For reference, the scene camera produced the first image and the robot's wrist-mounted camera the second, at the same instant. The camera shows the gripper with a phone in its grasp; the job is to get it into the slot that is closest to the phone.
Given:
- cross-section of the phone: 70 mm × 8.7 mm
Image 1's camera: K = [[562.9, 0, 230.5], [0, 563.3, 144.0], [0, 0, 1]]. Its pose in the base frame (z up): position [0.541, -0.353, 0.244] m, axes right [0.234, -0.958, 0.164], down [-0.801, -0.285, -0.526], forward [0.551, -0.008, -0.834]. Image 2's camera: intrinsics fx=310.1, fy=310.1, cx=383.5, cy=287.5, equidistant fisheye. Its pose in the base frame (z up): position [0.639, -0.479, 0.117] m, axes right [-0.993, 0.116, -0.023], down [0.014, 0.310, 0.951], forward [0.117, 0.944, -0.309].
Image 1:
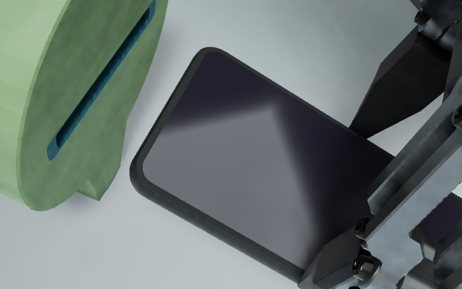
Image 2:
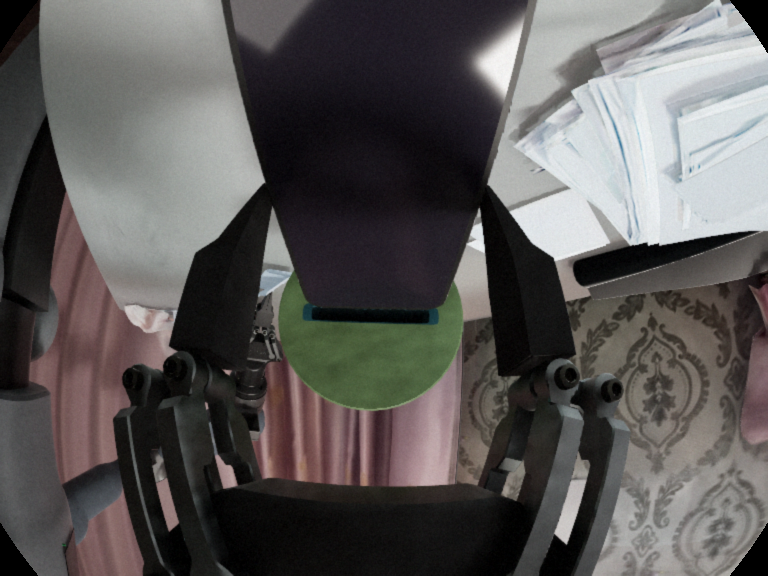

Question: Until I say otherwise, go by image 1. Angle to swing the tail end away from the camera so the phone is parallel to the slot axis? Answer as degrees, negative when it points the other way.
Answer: -12
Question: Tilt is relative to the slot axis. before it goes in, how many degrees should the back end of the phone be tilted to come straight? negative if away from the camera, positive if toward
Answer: +12°
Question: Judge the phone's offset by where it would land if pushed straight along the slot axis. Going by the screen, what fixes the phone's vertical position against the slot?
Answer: Bring it higher
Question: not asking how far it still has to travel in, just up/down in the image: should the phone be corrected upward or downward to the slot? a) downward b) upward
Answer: b
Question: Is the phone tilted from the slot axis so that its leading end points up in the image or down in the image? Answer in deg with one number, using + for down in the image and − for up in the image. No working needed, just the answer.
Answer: -8
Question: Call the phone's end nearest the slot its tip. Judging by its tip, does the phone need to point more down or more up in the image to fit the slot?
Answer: down
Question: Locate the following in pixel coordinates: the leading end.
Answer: (164, 105)
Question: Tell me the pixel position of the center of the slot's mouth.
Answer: (107, 73)
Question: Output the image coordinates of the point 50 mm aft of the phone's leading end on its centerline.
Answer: (278, 172)
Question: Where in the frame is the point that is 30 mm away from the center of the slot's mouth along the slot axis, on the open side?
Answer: (180, 104)
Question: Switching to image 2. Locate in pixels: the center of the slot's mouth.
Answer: (370, 314)
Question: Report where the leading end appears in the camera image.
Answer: (375, 303)
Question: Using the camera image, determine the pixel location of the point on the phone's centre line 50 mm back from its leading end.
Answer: (375, 238)
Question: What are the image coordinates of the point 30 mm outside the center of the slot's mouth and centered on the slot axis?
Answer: (369, 300)
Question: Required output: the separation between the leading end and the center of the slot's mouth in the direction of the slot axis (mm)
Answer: 25 mm
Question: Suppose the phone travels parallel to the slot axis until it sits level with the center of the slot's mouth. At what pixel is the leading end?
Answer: (375, 314)
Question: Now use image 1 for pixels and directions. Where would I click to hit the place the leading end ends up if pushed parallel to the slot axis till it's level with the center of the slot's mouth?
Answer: (103, 78)
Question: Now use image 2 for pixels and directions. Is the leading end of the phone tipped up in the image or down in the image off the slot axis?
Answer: Down
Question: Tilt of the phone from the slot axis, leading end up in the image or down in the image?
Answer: Down
